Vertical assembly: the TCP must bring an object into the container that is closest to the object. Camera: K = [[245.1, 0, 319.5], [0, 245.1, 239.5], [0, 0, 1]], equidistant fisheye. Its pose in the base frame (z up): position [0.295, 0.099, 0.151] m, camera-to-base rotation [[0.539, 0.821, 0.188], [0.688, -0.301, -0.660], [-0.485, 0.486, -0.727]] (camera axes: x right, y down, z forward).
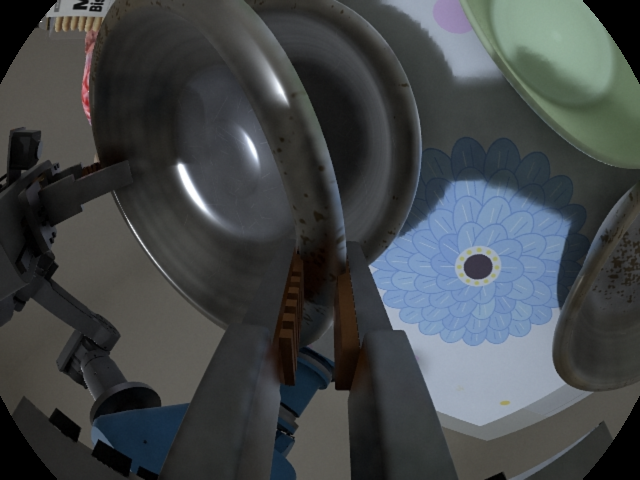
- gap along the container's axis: 7.8 mm
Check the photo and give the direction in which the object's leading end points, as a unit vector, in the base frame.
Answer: [-0.06, 0.05, -1.00]
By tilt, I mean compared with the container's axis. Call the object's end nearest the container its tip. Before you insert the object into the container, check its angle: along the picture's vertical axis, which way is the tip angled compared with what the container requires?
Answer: Up
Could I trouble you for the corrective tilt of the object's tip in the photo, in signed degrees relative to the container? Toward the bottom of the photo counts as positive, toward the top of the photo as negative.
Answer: +4°
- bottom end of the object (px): [229, 160]
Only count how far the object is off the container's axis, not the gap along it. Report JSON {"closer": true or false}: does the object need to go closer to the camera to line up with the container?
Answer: {"closer": true}
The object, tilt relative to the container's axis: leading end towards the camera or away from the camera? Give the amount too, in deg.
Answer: 1 degree towards
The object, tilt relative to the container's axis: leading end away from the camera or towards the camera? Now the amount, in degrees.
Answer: 1 degree towards
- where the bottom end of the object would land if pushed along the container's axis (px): [238, 156]
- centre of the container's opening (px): [246, 152]
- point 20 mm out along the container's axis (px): [220, 162]
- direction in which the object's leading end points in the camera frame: [0.48, -0.55, 0.68]
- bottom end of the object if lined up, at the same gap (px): [237, 155]
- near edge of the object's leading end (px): [298, 138]
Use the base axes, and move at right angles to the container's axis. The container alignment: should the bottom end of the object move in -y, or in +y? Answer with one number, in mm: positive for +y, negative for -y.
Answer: 7.7
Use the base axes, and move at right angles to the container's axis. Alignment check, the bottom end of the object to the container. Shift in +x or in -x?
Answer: +x
